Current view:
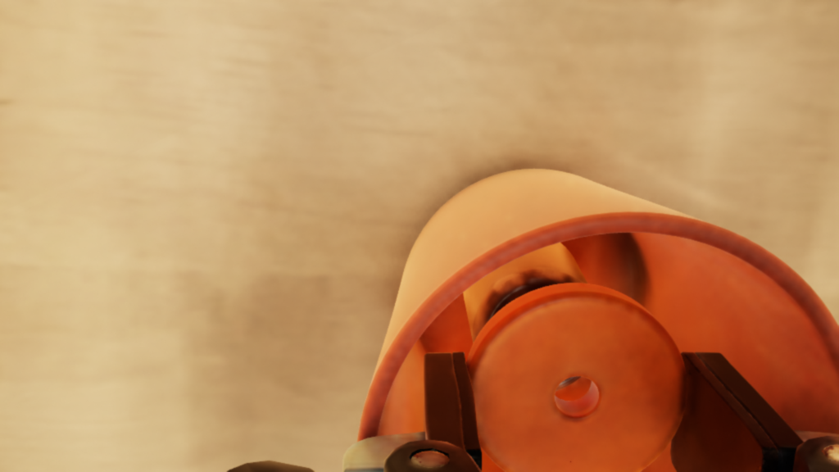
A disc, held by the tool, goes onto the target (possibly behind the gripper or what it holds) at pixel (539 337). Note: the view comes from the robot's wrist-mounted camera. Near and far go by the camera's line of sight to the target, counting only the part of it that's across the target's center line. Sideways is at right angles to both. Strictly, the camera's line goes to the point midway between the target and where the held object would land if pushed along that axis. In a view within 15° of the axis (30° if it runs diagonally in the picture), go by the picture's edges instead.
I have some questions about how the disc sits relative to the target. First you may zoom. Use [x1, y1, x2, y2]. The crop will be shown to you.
[479, 112, 839, 472]
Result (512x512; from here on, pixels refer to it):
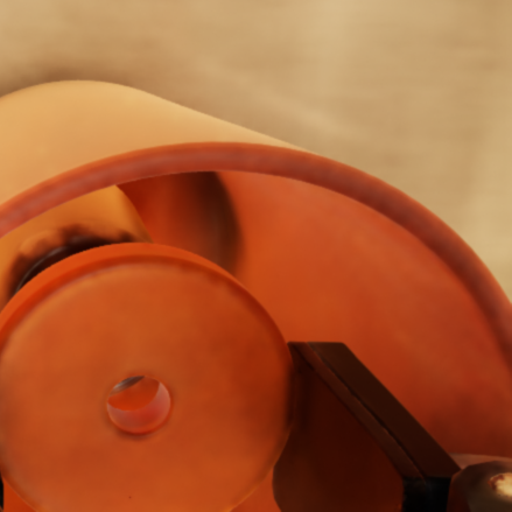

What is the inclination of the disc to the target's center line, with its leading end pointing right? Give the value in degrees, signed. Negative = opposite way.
-1

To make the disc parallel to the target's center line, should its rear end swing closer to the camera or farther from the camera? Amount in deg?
1 deg farther

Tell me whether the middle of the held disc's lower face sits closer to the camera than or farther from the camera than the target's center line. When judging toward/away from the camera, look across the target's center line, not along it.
closer

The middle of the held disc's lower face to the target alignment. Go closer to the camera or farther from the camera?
farther

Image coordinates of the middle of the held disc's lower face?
[128, 380]

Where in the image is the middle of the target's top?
[85, 320]

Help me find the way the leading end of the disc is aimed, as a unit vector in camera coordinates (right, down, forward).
[-0.04, -0.25, 0.97]

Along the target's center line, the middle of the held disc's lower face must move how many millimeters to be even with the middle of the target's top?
27.3 mm

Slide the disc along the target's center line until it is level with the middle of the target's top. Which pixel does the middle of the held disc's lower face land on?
[93, 301]

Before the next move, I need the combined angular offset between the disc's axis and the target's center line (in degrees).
2
